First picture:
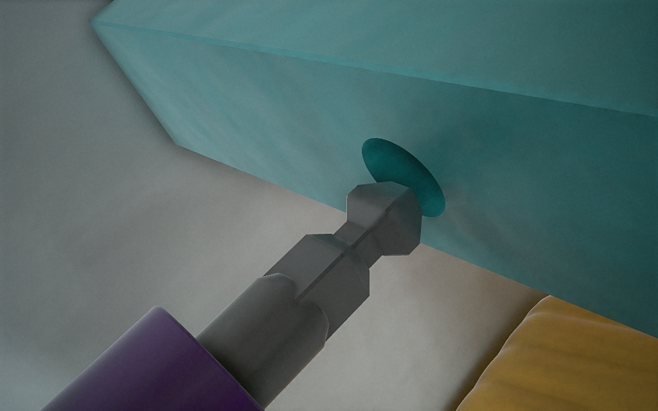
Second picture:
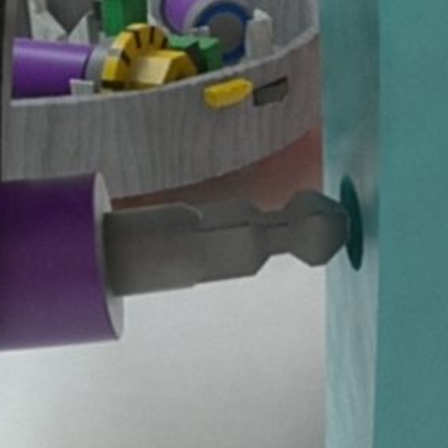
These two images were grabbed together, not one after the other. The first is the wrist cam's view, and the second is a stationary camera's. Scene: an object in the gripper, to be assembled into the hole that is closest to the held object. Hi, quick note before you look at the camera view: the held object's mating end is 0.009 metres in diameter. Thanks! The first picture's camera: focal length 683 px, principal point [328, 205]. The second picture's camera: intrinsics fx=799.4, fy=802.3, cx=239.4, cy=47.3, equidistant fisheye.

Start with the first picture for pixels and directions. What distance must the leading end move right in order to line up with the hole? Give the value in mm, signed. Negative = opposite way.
-1.5
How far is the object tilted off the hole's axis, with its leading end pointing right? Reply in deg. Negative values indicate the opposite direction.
2
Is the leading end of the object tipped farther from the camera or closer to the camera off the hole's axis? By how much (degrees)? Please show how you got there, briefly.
If it were straight, the object would be seen about 65° from end-on
It's seen about 67° from end-on
Its tail end leans 67 - 65 = 2° farther from the camera, so its leading end points closer to the camera
So: 2 degrees closer
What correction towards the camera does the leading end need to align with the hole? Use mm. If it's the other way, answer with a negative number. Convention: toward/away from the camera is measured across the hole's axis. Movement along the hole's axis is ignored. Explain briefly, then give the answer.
The first picture: leading end at [407, 194], hole at [402, 178]
The second picture: leading end at [346, 221], hole at [350, 222]
Let g be the gap along the axis, d the offset away from the first picture's camera, and s the offset to the right in the first picture
s ≈ 1.5 mm
In the first picture it looks 0.8 mm out along the axis: 0.9 g + 0.43 d - 0.01 s = 0.8
In the second picture it looks -0.1 mm across the axis (down is positive): 0.97 d - 0.24 s = -0.1
Solving: g = 0.8 mm, d = 0.3 mm
So: 0.3
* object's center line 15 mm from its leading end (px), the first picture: [304, 298]
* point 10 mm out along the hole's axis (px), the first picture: [337, 247]
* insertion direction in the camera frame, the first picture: [0.66, -0.68, 0.34]
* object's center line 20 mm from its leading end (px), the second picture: [157, 249]
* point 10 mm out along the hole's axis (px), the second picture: [258, 233]
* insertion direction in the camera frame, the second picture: [0.99, -0.09, 0.10]
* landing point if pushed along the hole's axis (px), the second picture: [353, 220]
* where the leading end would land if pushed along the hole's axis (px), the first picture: [412, 189]
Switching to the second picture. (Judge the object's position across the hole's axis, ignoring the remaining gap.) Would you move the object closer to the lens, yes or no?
No
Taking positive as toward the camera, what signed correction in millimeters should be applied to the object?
-1.5 mm
